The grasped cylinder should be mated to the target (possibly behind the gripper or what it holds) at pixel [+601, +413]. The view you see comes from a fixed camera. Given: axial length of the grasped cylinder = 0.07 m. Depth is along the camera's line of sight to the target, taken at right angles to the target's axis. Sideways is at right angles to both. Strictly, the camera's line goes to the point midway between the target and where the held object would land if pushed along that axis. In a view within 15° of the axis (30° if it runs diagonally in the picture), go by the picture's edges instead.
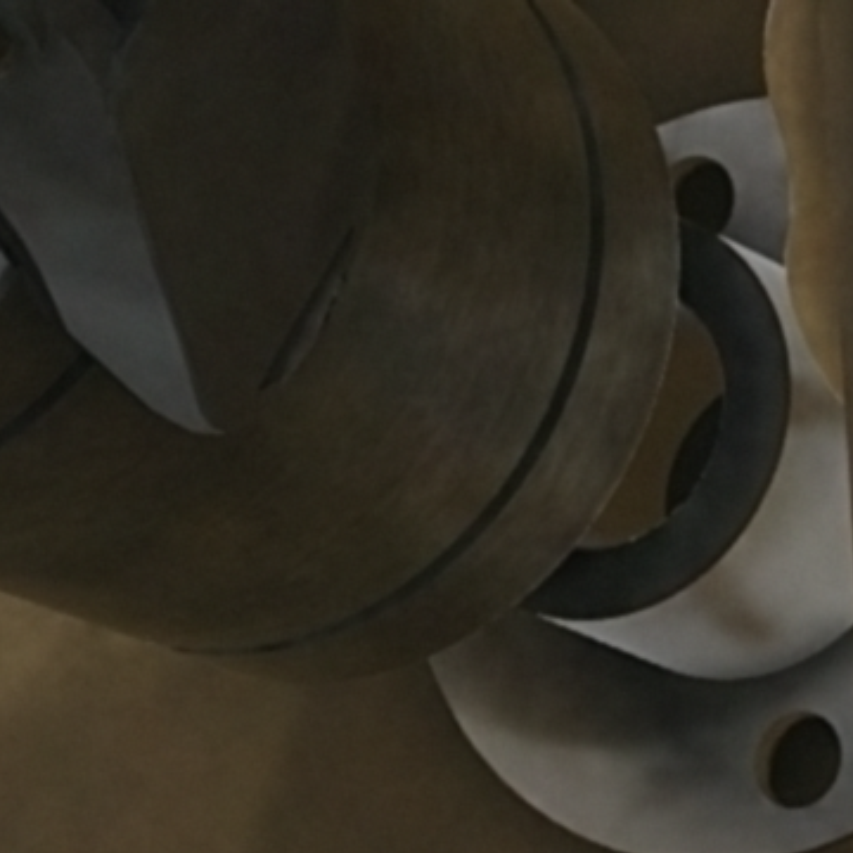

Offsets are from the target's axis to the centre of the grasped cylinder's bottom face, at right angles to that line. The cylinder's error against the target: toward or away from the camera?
Away
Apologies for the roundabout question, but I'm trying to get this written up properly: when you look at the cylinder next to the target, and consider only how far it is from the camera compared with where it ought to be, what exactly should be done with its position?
Move it closer to the camera
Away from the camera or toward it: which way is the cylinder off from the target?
away
